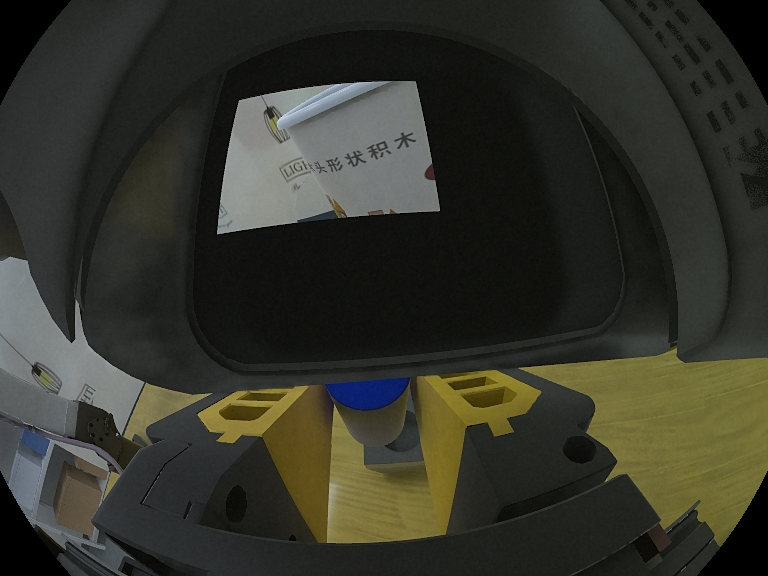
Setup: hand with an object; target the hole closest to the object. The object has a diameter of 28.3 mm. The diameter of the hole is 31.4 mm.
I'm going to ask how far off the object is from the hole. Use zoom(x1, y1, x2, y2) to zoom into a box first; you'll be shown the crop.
zoom(270, 360, 450, 540)
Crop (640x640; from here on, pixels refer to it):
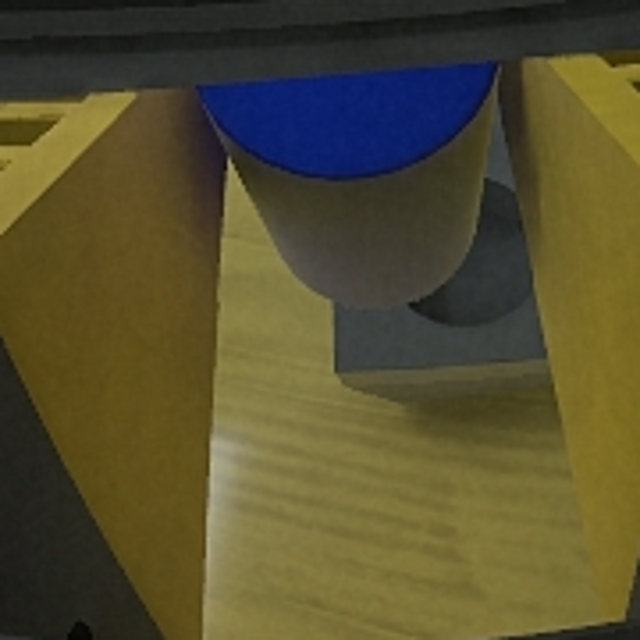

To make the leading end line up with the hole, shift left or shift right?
Right

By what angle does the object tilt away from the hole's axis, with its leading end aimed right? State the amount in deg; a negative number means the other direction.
0

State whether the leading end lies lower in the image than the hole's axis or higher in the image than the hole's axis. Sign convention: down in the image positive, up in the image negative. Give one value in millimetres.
+9.8

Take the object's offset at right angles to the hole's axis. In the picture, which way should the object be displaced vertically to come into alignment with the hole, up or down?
Up

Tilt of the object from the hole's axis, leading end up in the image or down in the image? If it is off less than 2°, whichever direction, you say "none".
none

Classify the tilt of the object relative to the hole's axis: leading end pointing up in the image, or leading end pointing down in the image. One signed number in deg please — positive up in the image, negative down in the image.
0
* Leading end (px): (373, 211)
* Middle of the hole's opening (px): (463, 249)
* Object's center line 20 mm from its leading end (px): (365, 165)
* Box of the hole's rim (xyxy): [383, 175, 544, 326]
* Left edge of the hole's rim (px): (382, 250)
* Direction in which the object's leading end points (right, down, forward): [0.02, 0.67, 0.74]
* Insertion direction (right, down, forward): [0.02, 0.67, 0.74]

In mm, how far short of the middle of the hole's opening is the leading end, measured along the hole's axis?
Can't tell exactly from nearly end-on: about 44 to 66 mm. A look from the side would settle it.
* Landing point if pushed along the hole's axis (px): (390, 298)
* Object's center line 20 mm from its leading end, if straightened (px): (365, 166)
